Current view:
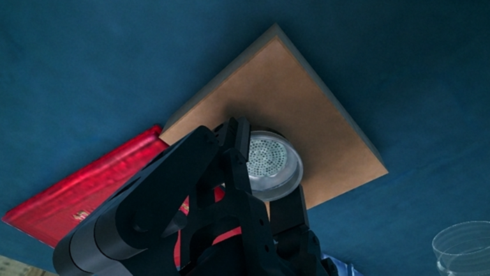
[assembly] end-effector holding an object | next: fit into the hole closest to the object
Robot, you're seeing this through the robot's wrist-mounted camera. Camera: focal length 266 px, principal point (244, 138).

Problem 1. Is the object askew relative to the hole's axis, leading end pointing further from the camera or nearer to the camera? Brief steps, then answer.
If it were straight, the object would be seen about 42° from end-on
It's seen about 37° from end-on
Its tail end leans 42 - 37 = 5° nearer to the camera, so its leading end points further from the camera
So: further

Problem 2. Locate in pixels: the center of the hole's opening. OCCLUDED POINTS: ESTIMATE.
(254, 157)

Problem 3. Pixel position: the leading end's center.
(260, 156)

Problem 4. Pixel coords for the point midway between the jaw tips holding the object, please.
(261, 163)

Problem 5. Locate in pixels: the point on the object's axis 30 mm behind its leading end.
(259, 189)

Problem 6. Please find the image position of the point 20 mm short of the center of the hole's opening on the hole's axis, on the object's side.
(252, 179)

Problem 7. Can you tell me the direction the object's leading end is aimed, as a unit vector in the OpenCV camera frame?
[0.07, -0.55, 0.83]

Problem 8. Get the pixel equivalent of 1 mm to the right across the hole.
1.5

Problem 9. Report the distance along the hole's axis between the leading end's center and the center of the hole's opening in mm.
2.0 mm

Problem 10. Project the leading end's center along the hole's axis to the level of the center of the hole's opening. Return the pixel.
(260, 154)

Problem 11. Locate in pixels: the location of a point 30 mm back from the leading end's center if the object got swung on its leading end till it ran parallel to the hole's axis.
(258, 192)
